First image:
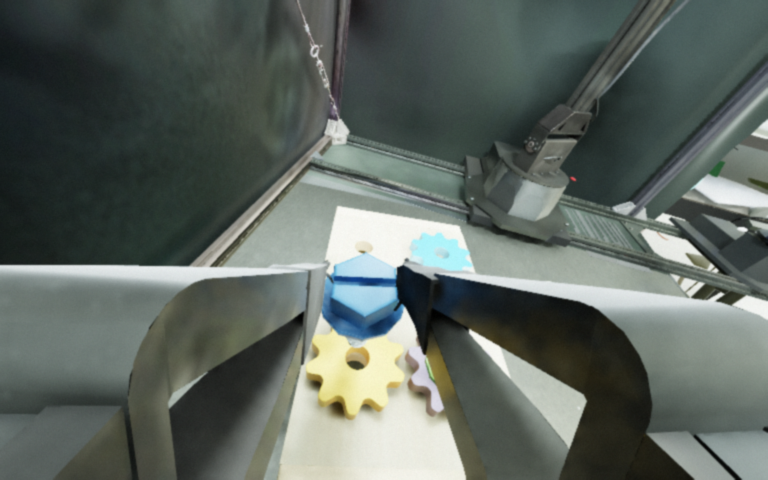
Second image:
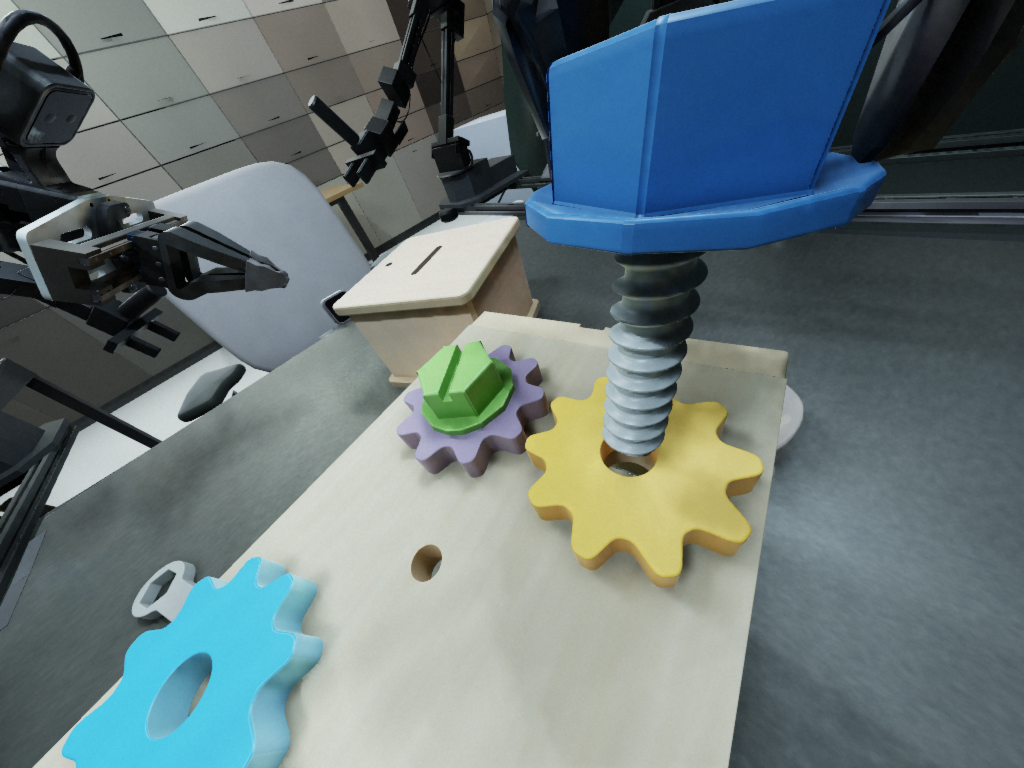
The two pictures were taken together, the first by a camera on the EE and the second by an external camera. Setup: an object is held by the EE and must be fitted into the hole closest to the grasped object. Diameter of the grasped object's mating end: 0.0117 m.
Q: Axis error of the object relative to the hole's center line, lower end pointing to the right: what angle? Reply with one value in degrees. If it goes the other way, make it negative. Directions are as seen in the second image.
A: -6
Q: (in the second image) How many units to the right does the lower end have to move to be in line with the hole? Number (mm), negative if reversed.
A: -0.5
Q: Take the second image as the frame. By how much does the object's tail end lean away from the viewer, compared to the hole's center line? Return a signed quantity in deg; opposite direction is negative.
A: 7
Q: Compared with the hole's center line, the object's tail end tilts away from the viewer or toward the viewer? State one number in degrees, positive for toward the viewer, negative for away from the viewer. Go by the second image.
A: -7
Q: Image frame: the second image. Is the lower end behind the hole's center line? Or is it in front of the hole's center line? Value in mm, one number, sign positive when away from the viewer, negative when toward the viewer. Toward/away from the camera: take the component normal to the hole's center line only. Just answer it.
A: -4.6
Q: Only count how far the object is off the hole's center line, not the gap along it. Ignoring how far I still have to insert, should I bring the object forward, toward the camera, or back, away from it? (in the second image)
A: I should bring it back.
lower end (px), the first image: (357, 338)
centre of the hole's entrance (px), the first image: (357, 357)
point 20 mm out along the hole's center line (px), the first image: (363, 339)
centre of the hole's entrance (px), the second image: (627, 451)
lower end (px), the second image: (629, 438)
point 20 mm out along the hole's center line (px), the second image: (625, 400)
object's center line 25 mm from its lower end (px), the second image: (645, 336)
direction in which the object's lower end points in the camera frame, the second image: [0.14, 0.76, 0.64]
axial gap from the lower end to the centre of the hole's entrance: 13.0 mm
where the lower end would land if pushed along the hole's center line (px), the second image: (630, 468)
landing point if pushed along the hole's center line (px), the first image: (354, 349)
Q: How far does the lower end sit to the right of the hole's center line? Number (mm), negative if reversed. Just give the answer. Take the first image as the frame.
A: -2.9
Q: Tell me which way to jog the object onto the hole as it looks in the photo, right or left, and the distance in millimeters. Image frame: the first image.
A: Right, 2.9 millimeters
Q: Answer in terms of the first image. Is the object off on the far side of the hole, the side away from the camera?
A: Yes
